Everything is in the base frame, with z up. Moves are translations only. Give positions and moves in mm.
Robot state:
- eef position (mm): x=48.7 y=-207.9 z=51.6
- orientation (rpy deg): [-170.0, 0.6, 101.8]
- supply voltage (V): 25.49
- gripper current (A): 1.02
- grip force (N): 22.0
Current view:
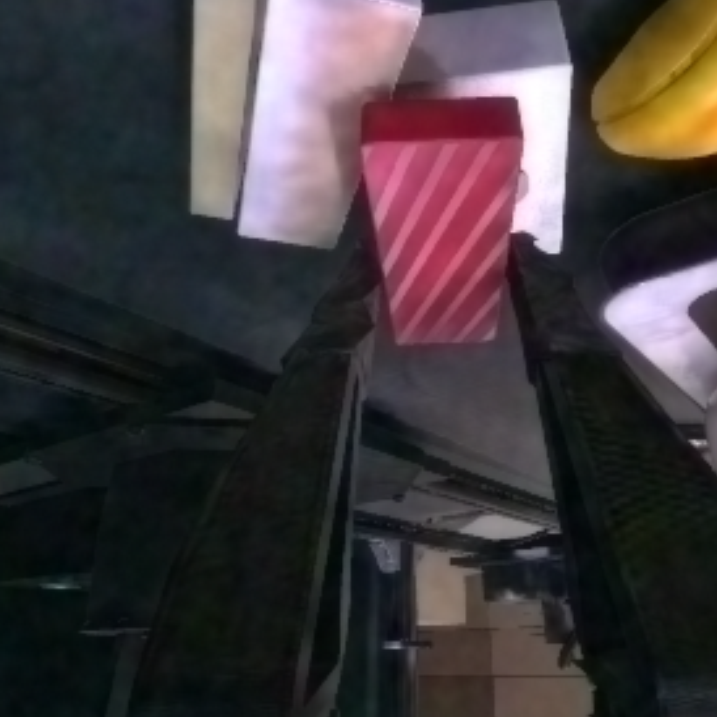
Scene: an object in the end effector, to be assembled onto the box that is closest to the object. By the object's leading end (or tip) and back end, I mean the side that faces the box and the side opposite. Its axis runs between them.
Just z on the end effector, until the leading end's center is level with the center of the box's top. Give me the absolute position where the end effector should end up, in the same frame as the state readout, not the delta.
x=48.7 y=-207.9 z=34.0
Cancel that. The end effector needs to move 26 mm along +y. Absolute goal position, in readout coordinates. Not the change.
x=48.7 y=-181.9 z=51.6
